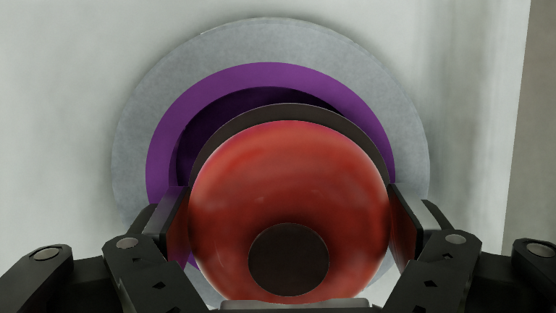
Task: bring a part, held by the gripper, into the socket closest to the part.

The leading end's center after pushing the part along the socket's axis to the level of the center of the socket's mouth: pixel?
(289, 194)
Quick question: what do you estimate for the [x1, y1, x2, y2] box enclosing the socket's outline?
[168, 86, 371, 273]
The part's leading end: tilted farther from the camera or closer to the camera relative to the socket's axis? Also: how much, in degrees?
0°
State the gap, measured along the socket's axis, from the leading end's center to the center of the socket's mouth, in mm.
3.2 mm
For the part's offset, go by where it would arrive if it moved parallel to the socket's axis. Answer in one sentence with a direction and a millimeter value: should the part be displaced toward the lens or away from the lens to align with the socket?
It should be displaced 3.5 mm toward the lens.
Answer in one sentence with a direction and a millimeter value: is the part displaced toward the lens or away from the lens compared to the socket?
It is displaced 3.5 mm away from the lens.
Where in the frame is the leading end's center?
(289, 197)
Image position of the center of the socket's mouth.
(270, 184)
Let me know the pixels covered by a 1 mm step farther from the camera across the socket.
2.6
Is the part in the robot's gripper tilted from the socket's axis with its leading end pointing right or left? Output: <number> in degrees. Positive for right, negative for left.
0
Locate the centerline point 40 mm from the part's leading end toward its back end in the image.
(292, 255)
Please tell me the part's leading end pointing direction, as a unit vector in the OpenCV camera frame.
[0.00, -0.32, 0.95]
